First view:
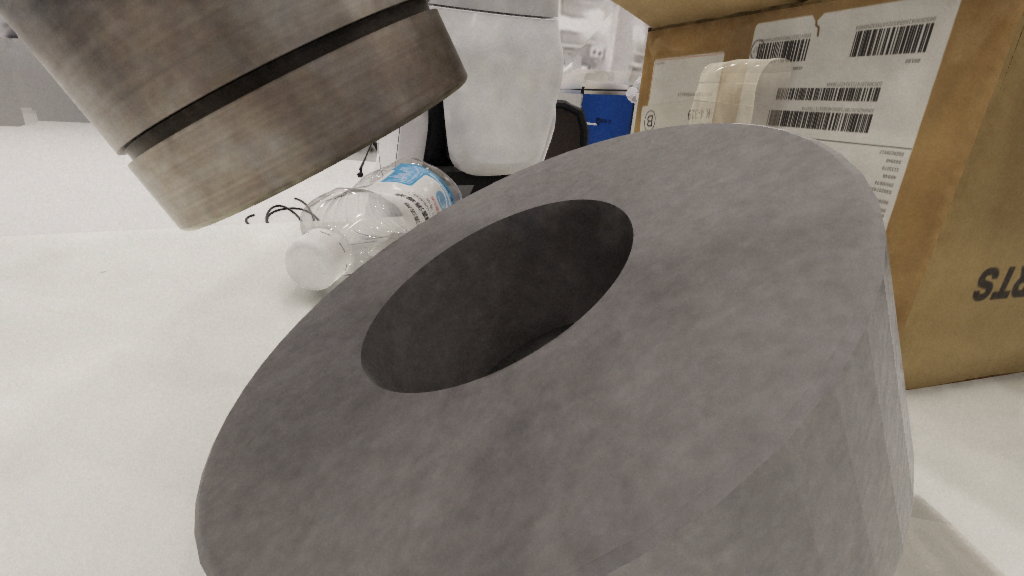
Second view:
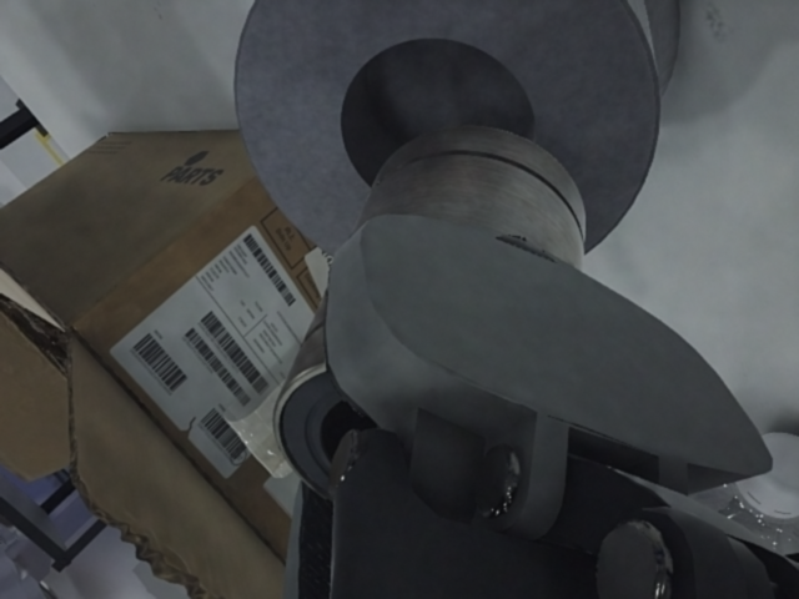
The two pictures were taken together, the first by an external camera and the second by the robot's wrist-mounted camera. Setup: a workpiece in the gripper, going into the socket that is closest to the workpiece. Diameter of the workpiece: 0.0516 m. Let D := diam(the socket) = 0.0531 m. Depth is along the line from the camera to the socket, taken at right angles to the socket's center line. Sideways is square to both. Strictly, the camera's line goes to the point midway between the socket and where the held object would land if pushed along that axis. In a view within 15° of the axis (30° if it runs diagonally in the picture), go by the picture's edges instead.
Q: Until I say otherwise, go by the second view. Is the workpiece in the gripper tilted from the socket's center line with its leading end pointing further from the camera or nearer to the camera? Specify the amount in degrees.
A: 1° nearer

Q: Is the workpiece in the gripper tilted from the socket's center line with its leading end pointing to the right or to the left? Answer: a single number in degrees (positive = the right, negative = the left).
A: 1
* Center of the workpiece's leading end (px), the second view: (474, 221)
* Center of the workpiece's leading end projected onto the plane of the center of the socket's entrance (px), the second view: (487, 155)
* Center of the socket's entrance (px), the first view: (489, 280)

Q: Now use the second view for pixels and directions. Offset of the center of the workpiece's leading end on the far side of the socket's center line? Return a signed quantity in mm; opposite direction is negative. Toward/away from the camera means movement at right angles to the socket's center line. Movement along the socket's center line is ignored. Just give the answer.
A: 2.2
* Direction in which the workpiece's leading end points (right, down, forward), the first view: [0.41, 0.79, 0.44]
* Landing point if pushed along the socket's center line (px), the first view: (427, 292)
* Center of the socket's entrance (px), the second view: (436, 135)
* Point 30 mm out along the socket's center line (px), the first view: (398, 126)
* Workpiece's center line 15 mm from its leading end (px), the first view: (276, 60)
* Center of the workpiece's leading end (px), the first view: (331, 149)

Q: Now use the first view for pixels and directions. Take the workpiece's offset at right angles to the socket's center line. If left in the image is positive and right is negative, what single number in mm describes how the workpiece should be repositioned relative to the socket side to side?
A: -10.9 mm

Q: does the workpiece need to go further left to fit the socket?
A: no
